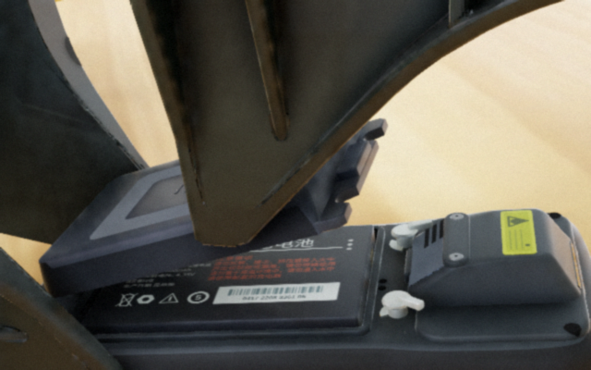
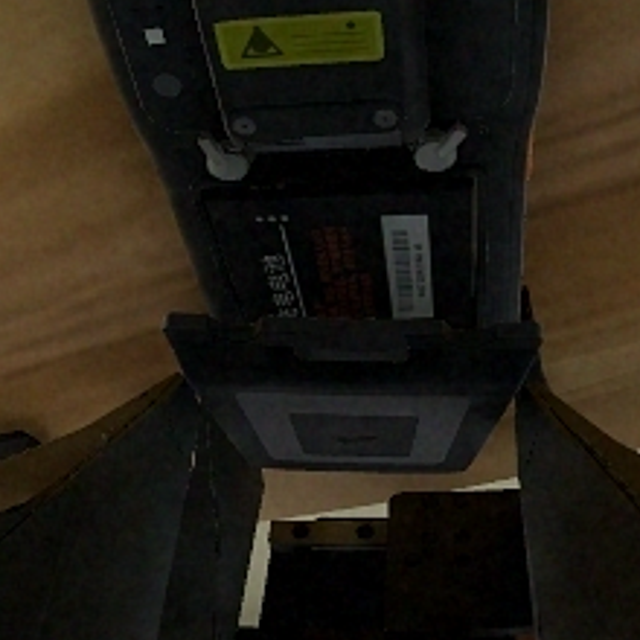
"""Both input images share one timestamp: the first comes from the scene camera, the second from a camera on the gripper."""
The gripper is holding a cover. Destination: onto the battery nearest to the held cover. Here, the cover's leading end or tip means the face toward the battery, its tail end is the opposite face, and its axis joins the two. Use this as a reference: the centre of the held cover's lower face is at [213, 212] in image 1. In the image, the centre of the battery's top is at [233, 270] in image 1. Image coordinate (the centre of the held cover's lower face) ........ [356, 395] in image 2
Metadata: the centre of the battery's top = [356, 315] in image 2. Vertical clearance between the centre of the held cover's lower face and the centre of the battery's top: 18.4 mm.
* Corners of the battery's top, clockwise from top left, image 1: [132, 235], [374, 221], [358, 314], [76, 326]
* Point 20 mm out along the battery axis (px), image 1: [221, 205]
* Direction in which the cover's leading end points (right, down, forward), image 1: [0.37, 0.87, 0.34]
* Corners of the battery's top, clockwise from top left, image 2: [200, 202], [474, 191], [473, 396], [273, 400]
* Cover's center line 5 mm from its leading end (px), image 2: [355, 419]
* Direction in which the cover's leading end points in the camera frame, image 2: [0.01, -0.88, 0.48]
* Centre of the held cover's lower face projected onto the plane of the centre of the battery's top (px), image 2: [359, 321]
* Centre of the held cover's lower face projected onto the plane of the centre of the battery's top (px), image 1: [225, 271]
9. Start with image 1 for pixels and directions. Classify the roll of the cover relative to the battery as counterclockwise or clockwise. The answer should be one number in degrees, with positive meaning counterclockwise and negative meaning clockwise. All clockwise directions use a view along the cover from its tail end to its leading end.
-6
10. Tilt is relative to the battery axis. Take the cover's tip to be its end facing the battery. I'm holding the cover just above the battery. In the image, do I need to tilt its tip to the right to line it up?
No
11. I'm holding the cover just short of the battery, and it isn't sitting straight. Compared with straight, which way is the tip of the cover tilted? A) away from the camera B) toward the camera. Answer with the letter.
B
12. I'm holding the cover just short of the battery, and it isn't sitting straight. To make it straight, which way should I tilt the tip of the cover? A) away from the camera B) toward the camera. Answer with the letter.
A
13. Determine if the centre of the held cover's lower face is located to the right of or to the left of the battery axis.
Left
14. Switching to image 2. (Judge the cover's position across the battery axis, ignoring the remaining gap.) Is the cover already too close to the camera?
No
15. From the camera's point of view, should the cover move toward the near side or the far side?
Toward the near side.
